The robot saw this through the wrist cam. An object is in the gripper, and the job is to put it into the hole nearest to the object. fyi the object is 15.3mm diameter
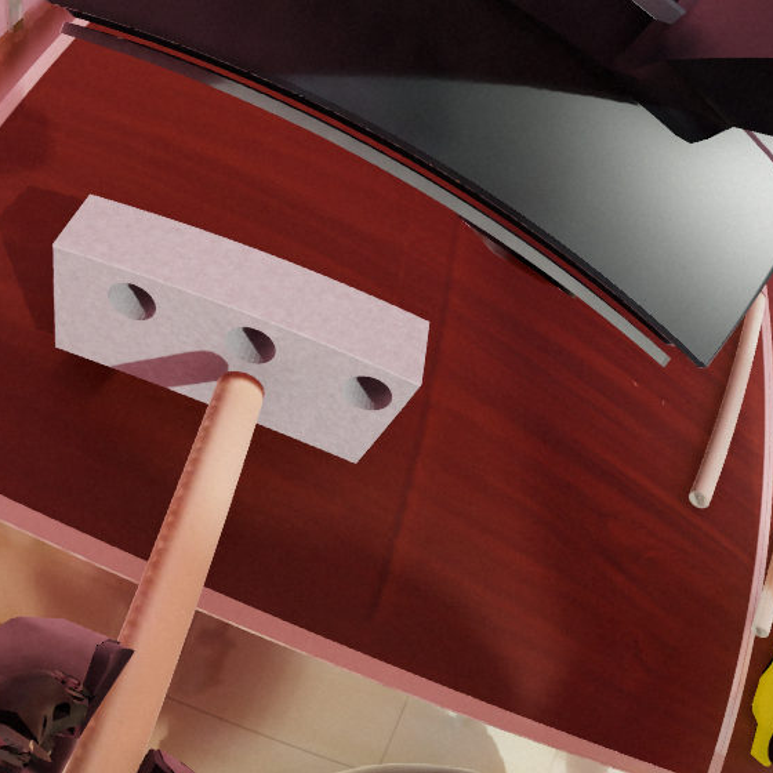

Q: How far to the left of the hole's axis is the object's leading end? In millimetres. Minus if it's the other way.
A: -2.0
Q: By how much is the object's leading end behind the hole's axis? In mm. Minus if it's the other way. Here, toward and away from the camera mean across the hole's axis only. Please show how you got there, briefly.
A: Leading end at [240, 389], hole at [250, 345]
Gap along the axis ≈ 13.9 mm
Pushed straight in, it lands at [252, 357]
Its miss has a component of 9.7 px away from the viewer
Scale that way ≈ 1.98 px/mm
Offset = 9.7 / 1.98 = 4.9 mm
So: 4.9
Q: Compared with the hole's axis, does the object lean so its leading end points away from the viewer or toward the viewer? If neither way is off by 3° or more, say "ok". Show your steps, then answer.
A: If it were straight, the object would be seen about 54° from end-on
It's seen about 48° from end-on
Its rear end leans 54 - 48 = 6° toward the viewer, so its leading end points away from the viewer
So: away
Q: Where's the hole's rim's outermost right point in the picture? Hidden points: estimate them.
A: [275, 355]
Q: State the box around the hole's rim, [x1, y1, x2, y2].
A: [224, 326, 275, 363]
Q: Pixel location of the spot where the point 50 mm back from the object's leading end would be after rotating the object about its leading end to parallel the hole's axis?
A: [188, 527]
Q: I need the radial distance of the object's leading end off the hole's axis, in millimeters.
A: 5.3 mm
